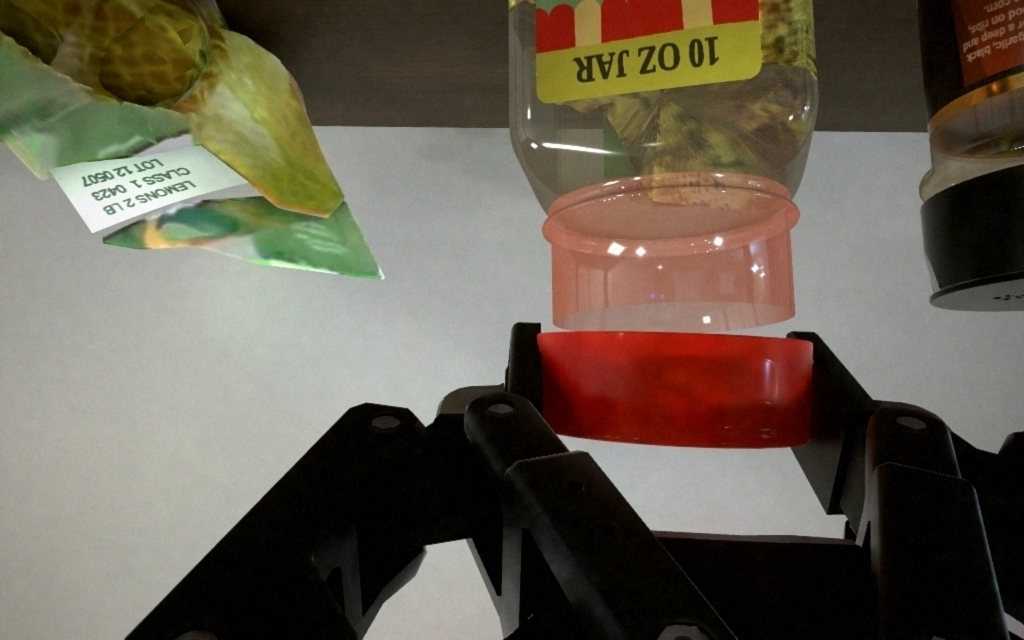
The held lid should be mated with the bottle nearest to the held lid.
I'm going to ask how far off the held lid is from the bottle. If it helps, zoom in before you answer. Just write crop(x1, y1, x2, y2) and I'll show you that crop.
crop(450, 50, 930, 530)
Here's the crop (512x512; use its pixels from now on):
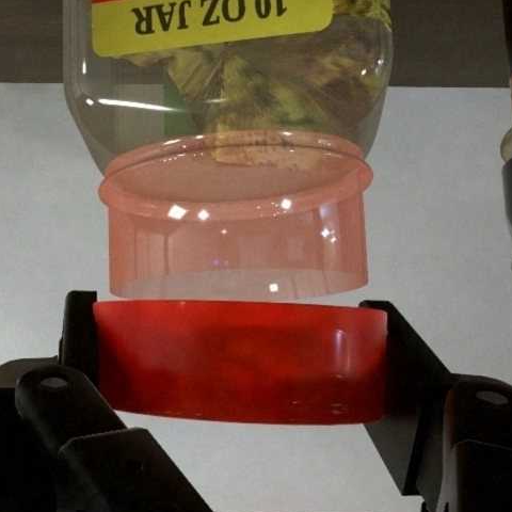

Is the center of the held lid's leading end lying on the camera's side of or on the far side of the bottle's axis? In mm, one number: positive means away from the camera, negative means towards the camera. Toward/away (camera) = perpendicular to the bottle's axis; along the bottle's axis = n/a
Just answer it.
3

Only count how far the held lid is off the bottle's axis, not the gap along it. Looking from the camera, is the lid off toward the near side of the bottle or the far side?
Far side

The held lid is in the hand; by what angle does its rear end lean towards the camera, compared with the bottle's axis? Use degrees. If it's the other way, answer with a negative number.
-4.1

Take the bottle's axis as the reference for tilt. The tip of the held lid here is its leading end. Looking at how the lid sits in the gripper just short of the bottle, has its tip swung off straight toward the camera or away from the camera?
Its tip has swung 4.1° toward the camera.
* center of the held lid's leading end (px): x=234, y=307
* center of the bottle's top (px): x=230, y=194
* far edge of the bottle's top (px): x=232, y=223
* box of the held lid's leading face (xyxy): [93, 299, 386, 314]
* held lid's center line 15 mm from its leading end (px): x=232, y=385
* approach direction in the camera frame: [-0.01, -0.99, 0.14]
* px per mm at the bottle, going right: 5.2
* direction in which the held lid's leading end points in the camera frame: [0.04, -1.00, 0.06]
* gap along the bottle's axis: 22 mm
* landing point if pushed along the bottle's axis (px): x=230, y=198
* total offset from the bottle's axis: 3 mm
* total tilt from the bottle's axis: 5.5°
